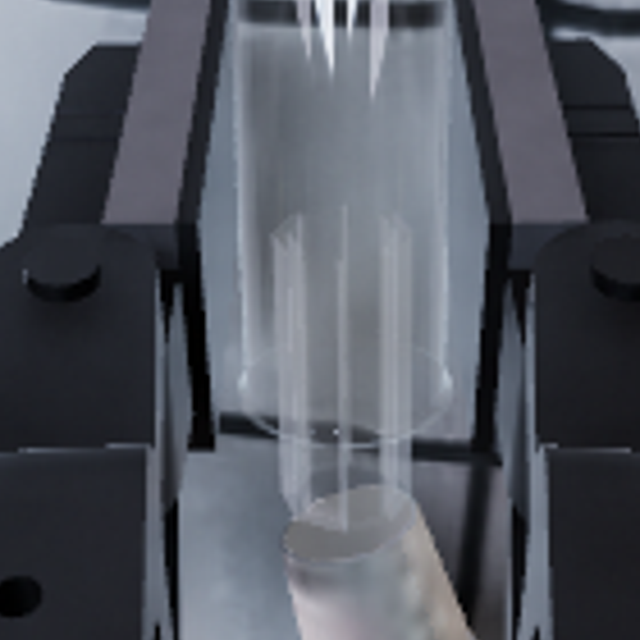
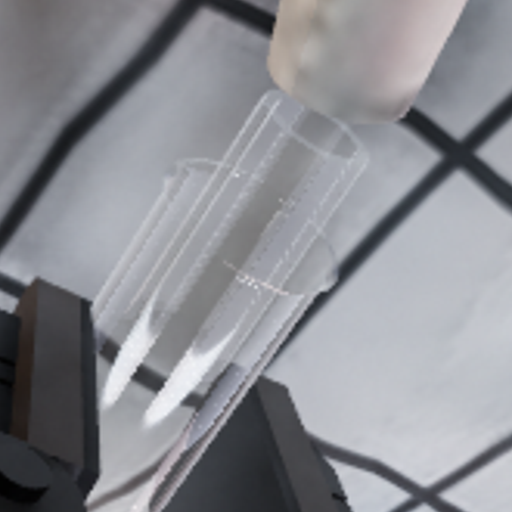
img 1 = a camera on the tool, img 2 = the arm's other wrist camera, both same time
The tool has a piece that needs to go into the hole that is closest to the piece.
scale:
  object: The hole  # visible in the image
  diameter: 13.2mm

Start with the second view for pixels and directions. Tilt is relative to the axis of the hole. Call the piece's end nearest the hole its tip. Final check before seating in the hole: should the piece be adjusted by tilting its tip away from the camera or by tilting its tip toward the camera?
It should be adjusted by tilting its tip 9° toward the camera.
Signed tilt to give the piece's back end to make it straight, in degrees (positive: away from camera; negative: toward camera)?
+9°
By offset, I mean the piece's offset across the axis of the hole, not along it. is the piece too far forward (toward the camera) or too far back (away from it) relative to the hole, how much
too far forward, 2.0 mm
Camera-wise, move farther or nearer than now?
Farther
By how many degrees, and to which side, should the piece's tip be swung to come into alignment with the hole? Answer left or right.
13 degrees, left
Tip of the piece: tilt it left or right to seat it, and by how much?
Left by 13°
